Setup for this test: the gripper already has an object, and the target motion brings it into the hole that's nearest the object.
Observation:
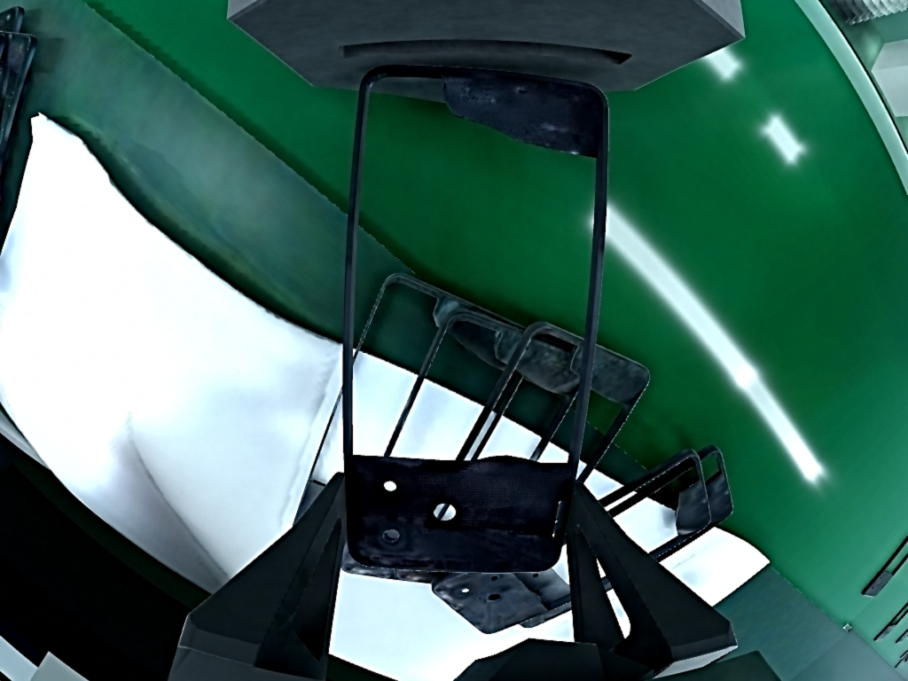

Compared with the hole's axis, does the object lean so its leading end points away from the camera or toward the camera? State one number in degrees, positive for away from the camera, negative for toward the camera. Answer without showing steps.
9

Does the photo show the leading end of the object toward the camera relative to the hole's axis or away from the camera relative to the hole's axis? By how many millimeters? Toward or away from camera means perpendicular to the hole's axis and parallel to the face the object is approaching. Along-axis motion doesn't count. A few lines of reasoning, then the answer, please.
Leading end at (487, 71), hole at (487, 46)
Gap along the axis ≈ 3.1 mm
Pushed straight in, it lands at (487, 63)
Its miss has a component of 16.5 px away from the camera
Scale that way ≈ 1.03 px/mm
Offset = 16.5 / 1.03 = 16.0 mm
Answer: away, 16.0 mm

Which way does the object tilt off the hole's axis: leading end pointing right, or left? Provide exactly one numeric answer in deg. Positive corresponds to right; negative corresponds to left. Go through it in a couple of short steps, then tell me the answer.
Leading end at (487, 71)
50 mm back along its center line: (478, 224)
If it were straight, that would be at (489, 225)
The difference has a component of 10.1 px left
At about 3.27 px/mm, that's 10.1 / 3.27 = 3.1 mm
Its back end leans asin(3.1 / 50) = 4° that way, so its leading end points right
Answer: 4
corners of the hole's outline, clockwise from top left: (334, 46), (634, 54), (619, 64), (343, 58)
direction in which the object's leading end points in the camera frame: [0.06, -0.98, -0.17]
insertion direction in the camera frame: [-0.01, -0.95, -0.32]
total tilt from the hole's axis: 10°
